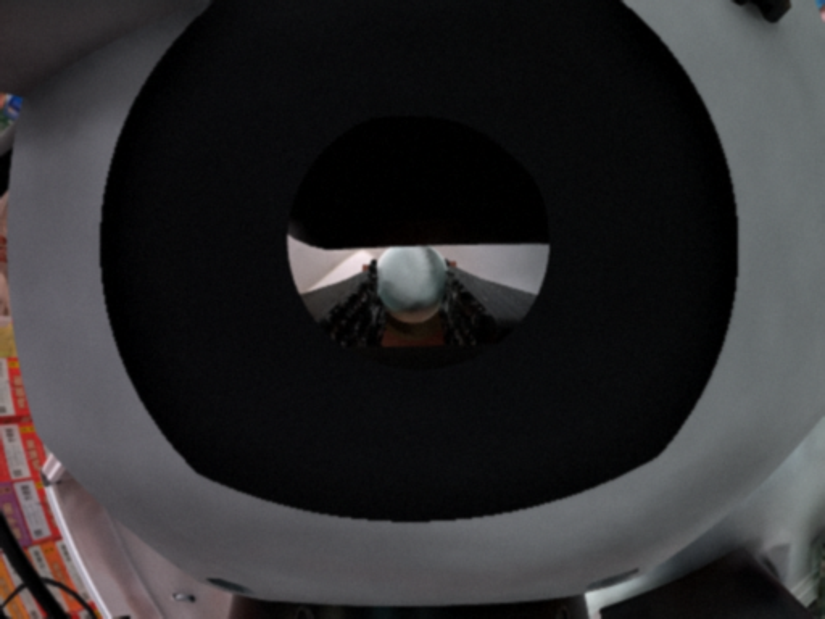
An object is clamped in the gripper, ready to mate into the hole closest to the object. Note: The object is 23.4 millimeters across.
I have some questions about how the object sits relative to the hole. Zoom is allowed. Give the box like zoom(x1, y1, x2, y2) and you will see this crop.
zoom(340, 220, 510, 390)
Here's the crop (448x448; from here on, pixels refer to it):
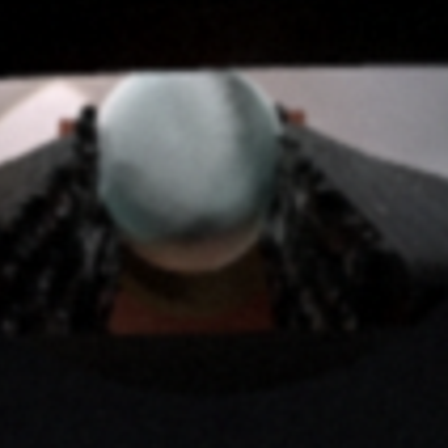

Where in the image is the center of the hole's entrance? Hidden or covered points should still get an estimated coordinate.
[193, 222]

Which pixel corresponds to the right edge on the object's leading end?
[271, 189]

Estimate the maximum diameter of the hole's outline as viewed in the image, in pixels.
170 px

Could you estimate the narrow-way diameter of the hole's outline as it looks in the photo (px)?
154 px

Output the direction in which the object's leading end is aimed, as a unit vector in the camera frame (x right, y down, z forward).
[0.02, 0.17, 0.99]

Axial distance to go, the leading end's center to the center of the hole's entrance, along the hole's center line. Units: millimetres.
6.6 mm

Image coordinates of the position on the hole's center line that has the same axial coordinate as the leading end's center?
[192, 203]

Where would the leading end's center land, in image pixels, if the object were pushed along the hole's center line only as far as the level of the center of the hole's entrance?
[191, 211]

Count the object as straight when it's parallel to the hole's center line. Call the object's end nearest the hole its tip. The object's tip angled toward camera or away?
away

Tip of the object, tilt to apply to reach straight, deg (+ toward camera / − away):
13.9°

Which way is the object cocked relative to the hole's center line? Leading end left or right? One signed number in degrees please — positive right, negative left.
0.6

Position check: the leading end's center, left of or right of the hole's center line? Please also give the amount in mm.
left, 0.3 mm

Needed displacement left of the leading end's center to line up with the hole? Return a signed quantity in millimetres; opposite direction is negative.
-0.3

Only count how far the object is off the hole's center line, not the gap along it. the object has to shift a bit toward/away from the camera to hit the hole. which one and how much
toward, 2.0 mm
